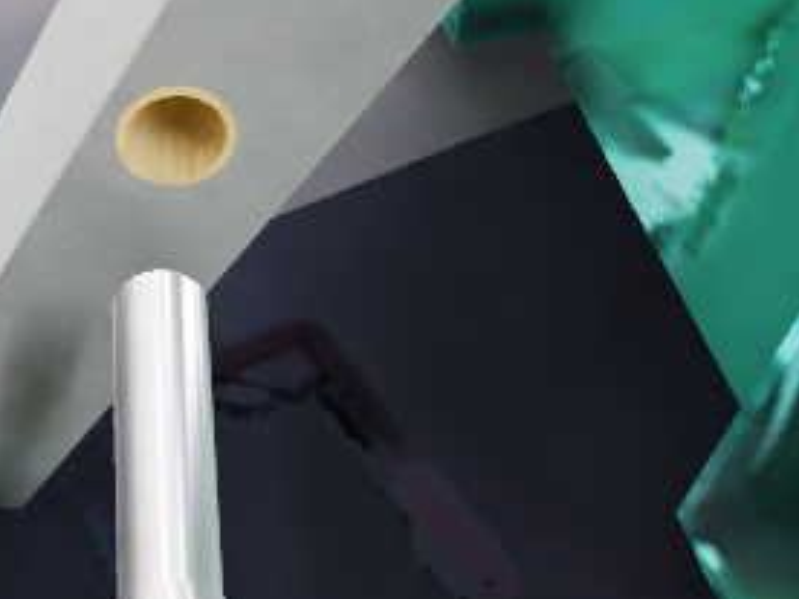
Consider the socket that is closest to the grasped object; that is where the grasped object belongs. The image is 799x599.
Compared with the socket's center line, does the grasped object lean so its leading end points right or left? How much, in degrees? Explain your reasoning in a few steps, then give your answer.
Leading end at (159, 295)
30 mm back along its center line: (168, 553)
If it were straight, that would be at (163, 538)
The difference has a component of 4.3 px right
At about 10.51 px/mm, that's 4.3 / 10.51 = 0.4 mm
Its back end leans asin(0.4 / 30) = 1° that way, so its leading end points left
Answer: Left, 1 deg
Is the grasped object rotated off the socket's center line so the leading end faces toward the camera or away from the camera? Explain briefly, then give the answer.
If it were straight, the grasped object would be seen about 47° from end-on
It's seen about 54° from end-on
Its back end leans 54 - 47 = 7° away from the camera, so its leading end points toward the camera
Answer: Toward
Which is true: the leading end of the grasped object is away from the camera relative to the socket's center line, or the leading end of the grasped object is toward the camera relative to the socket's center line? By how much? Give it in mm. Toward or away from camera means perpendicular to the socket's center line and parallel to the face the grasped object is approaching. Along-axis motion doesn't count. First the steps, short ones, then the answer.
Leading end at (159, 295), socket at (176, 138)
Gap along the axis ≈ 21.8 mm
Pushed straight in, it lands at (156, 151)
Its miss has a component of 11.9 px away from the camera
Scale that way ≈ 7.12 px/mm
Offset = 11.9 / 7.12 = 1.7 mm
Answer: Away, 1.7 mm
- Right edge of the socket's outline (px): (227, 135)
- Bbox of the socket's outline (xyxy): [126, 95, 226, 177]
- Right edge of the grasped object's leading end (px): (206, 292)
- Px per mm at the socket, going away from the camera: 7.2
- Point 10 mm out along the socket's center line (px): (178, 201)
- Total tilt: 6 deg
